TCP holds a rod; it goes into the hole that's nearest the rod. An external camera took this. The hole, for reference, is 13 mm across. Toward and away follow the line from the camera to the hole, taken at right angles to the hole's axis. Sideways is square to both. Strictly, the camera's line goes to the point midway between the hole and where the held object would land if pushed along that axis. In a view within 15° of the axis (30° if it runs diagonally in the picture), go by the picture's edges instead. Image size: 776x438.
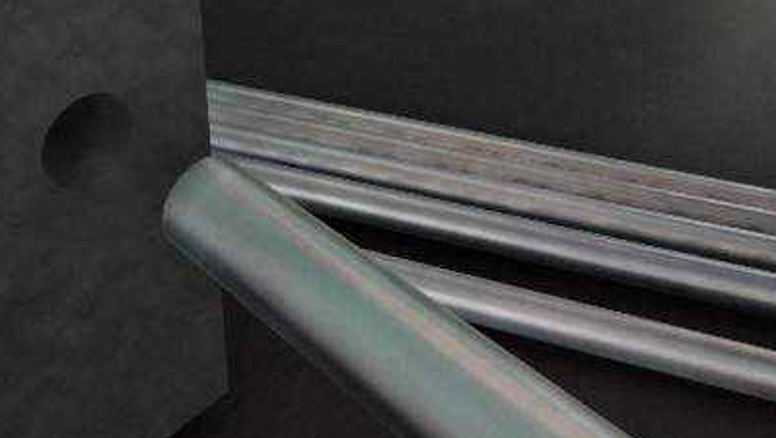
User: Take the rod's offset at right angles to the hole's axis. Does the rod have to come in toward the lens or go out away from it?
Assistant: in
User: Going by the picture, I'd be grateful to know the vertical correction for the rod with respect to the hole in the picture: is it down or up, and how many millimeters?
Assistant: Down, 3.1 mm
